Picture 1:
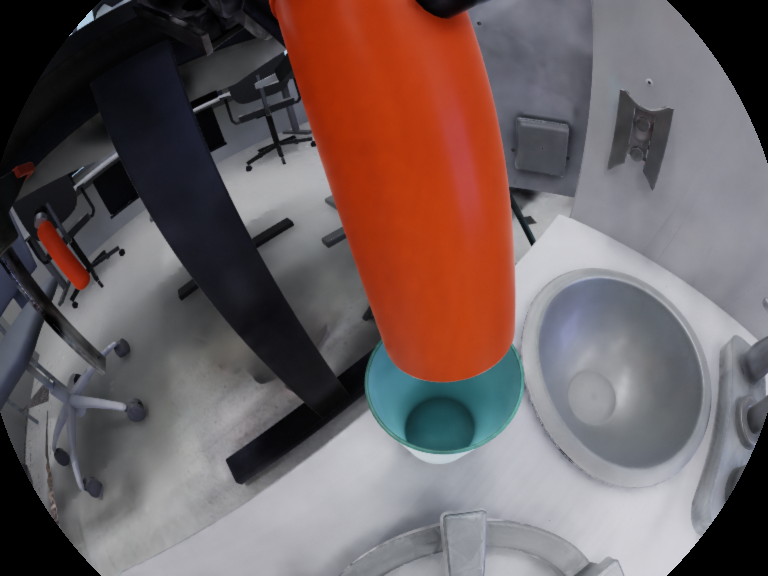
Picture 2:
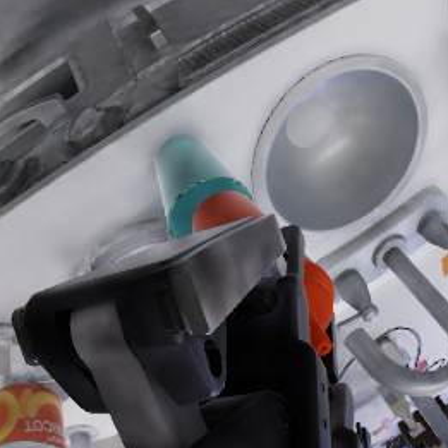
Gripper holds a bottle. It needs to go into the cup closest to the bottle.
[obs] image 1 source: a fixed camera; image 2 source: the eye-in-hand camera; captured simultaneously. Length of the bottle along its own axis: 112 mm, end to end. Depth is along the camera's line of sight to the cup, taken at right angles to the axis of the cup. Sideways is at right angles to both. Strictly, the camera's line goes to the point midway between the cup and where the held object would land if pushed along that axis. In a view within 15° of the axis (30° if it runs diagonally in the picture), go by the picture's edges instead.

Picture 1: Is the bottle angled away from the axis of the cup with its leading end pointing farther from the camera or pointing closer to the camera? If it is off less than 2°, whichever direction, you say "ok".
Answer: Closer

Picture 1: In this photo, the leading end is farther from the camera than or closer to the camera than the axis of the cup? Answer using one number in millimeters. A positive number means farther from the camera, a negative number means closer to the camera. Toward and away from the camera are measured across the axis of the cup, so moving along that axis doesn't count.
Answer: 6

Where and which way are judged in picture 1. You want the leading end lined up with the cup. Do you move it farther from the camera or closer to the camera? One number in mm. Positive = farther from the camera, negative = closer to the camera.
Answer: -6

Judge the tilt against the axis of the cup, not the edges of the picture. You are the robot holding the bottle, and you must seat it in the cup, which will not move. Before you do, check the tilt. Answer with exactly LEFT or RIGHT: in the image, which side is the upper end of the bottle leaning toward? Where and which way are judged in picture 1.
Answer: LEFT

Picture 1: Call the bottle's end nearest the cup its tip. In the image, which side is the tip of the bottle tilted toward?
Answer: Right
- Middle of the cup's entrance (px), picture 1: (445, 373)
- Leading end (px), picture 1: (449, 332)
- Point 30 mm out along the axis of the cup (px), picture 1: (449, 310)
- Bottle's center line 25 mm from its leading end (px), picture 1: (434, 247)
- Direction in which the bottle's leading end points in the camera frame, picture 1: [0.26, 0.82, 0.50]
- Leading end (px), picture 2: (224, 222)
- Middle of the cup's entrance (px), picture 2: (211, 215)
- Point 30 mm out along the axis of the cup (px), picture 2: (229, 250)
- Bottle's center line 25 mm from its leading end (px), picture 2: (239, 241)
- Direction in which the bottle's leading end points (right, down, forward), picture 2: [-0.28, -0.25, 0.93]
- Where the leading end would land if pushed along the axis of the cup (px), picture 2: (216, 207)
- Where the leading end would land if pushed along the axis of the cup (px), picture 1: (447, 357)
